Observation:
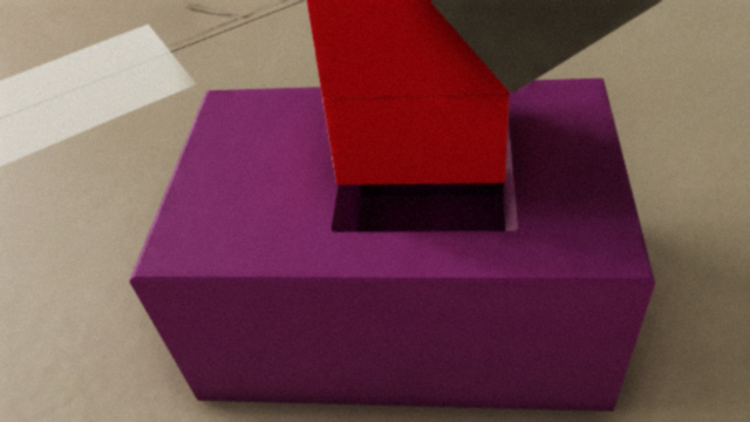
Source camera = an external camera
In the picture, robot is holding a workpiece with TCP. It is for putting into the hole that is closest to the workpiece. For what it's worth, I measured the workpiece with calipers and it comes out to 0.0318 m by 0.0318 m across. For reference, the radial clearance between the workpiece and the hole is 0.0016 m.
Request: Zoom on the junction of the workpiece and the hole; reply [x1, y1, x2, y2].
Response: [240, 0, 610, 370]
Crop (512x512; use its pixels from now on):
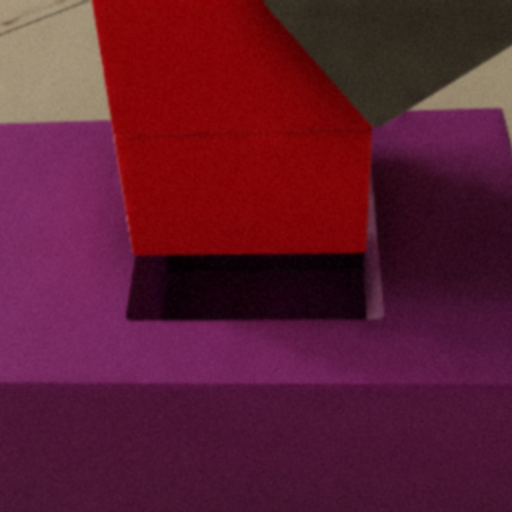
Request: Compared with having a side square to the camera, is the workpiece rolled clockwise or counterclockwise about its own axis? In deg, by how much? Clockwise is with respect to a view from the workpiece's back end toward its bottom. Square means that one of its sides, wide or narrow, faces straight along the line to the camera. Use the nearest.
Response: Clockwise, 4°
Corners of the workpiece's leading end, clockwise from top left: (158, 131), (356, 126), (366, 253), (131, 256)
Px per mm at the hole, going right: 6.8
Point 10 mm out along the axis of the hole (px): (253, 179)
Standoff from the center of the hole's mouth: 5 mm
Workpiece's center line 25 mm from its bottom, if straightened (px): (243, 37)
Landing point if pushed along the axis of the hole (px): (253, 210)
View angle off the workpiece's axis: 55°
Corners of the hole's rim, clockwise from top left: (151, 159), (369, 154), (384, 319), (124, 320)
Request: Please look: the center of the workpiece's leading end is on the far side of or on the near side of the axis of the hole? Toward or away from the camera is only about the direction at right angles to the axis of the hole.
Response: Far side
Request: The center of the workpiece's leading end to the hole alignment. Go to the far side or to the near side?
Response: Near side
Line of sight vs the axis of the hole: 47°
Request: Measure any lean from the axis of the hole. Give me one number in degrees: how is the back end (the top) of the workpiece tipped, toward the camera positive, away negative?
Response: -5°
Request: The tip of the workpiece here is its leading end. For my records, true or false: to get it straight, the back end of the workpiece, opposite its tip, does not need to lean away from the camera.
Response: True
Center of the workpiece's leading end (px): (252, 186)
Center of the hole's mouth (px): (256, 231)
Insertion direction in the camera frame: [0.09, 0.69, 0.72]
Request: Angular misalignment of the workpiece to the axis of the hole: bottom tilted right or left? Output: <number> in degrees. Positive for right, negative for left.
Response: 0
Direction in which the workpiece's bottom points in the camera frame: [0.09, 0.75, 0.66]
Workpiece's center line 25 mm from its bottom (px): (243, 29)
